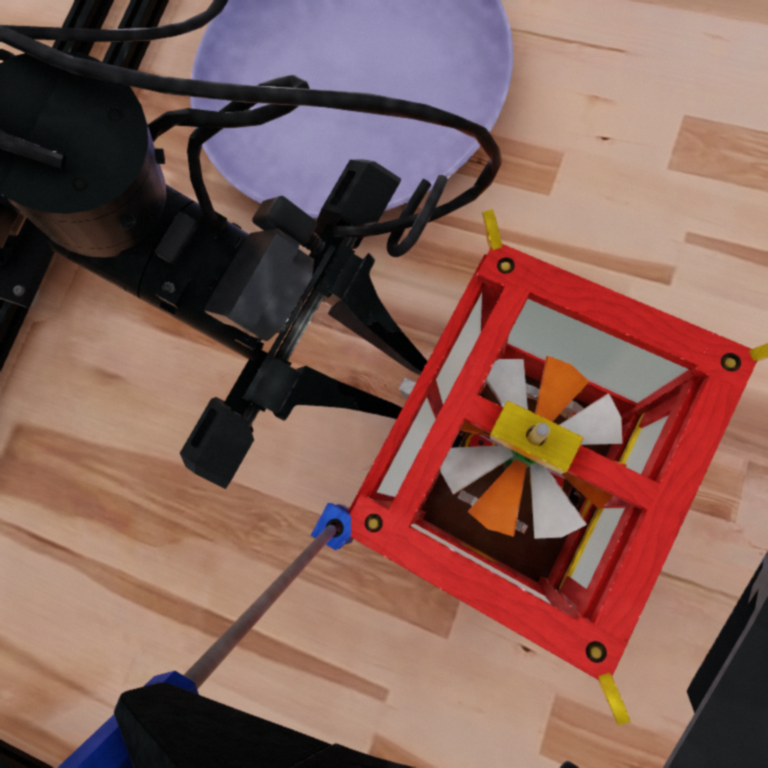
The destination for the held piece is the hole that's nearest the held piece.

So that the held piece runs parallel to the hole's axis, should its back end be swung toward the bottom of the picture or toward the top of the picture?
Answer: Up
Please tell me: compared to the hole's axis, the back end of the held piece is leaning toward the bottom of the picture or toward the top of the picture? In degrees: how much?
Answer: 14° down
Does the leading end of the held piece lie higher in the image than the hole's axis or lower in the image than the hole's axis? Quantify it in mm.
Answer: 0.2 mm higher
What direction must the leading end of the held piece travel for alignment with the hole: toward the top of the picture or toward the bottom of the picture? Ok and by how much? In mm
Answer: 0.2 mm down
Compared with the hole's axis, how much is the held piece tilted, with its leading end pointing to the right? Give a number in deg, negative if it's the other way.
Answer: 1
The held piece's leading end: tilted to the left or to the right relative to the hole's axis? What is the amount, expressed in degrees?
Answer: 1° right
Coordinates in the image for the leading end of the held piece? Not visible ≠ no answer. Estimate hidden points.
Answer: [333, 527]
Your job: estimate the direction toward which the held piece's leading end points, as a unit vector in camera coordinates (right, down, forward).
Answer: [0.17, -0.03, 0.99]
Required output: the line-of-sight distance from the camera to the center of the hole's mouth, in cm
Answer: 26.7 cm
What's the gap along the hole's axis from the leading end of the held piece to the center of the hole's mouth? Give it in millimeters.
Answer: Unclear from nearly end-on: about 0 to 24 mm. A look from the side would help.
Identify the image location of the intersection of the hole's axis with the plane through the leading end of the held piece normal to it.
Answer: [332, 528]
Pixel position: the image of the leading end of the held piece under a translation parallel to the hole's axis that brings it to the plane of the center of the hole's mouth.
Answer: [335, 527]
